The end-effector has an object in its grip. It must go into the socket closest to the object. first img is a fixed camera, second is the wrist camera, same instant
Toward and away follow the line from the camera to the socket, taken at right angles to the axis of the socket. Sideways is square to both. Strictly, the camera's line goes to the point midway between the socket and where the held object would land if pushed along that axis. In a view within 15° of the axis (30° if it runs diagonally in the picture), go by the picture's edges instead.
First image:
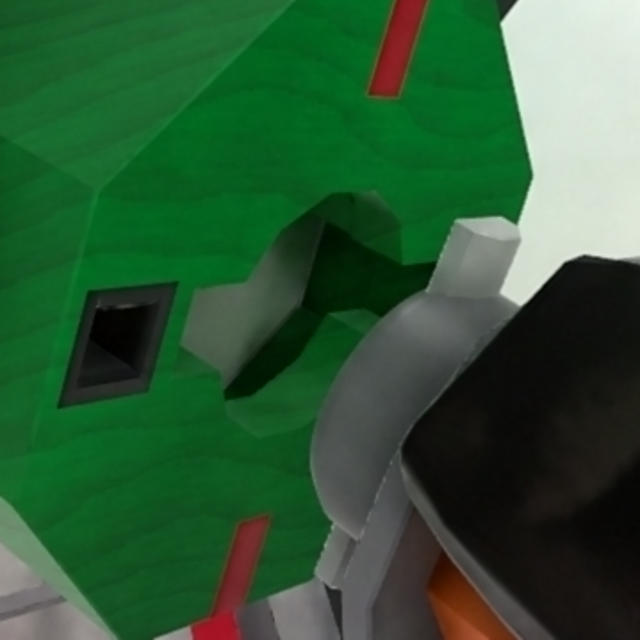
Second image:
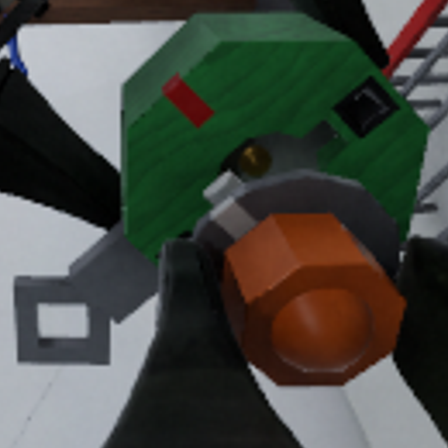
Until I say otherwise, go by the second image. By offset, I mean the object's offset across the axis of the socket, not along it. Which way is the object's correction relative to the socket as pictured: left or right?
Right

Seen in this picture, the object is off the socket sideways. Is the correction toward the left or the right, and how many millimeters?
Toward the right, 5.3 mm

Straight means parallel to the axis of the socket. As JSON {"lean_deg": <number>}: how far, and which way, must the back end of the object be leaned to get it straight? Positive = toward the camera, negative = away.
{"lean_deg": 4.8}

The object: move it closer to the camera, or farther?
Closer
